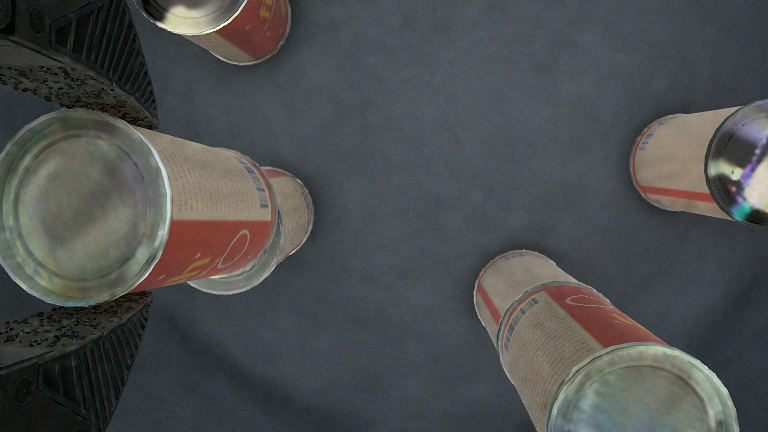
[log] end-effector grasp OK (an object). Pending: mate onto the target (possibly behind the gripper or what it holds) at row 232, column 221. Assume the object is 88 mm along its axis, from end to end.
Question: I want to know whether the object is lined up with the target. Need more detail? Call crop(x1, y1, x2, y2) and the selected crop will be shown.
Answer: crop(10, 50, 360, 400)
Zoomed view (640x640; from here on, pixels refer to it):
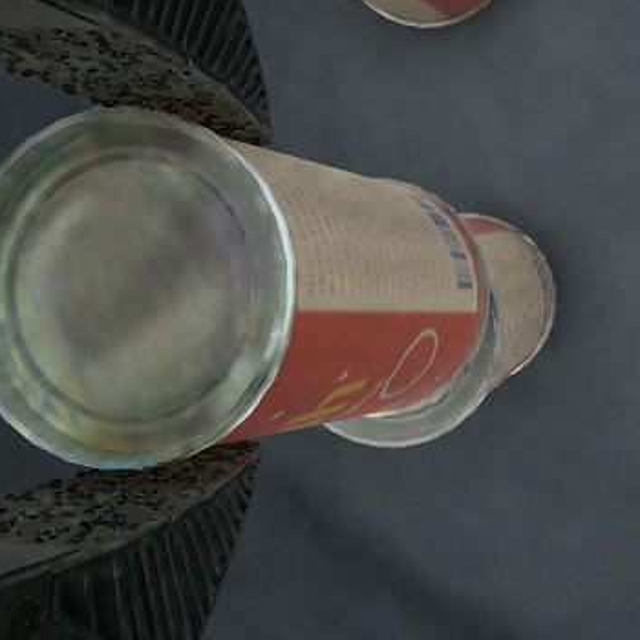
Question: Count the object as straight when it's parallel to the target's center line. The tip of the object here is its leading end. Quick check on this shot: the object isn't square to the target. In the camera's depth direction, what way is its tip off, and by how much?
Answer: Toward the camera, 5°
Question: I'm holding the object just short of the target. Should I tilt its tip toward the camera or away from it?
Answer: Away from the camera.
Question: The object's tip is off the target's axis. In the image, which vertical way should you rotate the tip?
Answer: Up
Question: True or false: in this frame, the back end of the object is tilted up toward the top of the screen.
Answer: True
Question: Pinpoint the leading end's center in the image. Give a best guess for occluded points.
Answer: (377, 297)
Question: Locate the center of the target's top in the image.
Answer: (386, 334)
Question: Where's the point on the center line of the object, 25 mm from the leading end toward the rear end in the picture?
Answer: (323, 295)
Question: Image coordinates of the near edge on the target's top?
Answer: (495, 295)
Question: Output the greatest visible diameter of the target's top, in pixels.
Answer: 233
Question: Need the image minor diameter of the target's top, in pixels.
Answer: 225
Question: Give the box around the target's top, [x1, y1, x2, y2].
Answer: [272, 218, 500, 447]
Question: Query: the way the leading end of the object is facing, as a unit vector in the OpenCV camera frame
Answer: [0.15, 0.01, 0.99]
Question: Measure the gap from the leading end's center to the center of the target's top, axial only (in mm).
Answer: 6.6
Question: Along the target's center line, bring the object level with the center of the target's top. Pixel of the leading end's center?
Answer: (385, 295)
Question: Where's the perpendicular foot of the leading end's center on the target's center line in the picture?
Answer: (378, 337)
